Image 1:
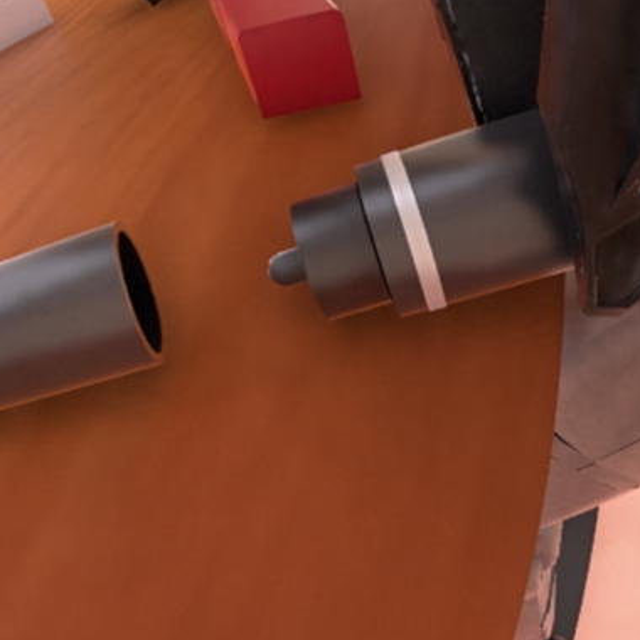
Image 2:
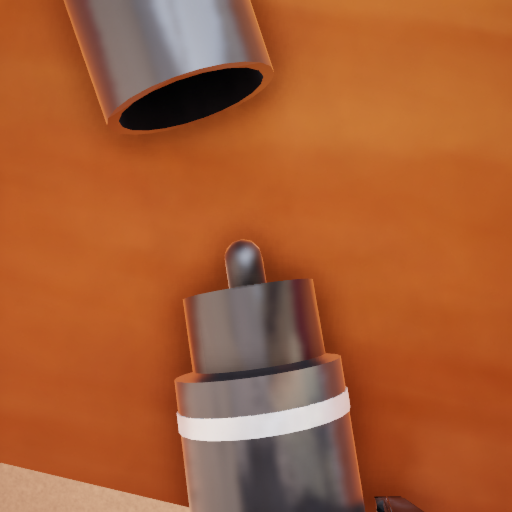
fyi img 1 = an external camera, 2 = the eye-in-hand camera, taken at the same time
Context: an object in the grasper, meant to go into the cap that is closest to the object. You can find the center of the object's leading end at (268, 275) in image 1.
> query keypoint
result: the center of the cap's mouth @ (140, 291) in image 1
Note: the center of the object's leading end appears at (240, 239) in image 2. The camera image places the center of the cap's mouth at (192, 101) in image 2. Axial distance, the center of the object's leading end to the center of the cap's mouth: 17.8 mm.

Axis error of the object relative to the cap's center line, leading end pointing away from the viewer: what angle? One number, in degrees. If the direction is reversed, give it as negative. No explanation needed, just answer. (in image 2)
9
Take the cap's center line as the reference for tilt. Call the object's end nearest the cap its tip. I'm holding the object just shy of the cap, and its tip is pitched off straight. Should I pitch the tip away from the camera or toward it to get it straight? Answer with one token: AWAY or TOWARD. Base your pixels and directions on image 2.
TOWARD
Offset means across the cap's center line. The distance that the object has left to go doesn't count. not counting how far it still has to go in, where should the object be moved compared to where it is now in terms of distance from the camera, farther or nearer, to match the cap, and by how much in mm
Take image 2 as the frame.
nearer, 3.8 mm
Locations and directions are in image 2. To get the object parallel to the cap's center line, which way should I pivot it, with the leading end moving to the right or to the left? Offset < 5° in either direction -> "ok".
Left
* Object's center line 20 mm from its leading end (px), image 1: (405, 233)
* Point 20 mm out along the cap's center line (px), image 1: (277, 249)
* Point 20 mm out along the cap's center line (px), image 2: (245, 257)
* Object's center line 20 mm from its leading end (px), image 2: (262, 395)
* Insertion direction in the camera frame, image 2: [-0.32, -0.95, -0.04]
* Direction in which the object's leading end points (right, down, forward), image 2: [-0.14, -0.98, 0.12]
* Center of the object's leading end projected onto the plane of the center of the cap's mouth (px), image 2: (196, 109)
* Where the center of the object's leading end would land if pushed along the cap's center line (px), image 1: (150, 311)
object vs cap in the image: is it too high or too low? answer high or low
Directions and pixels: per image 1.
low
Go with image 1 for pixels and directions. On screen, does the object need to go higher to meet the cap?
Yes
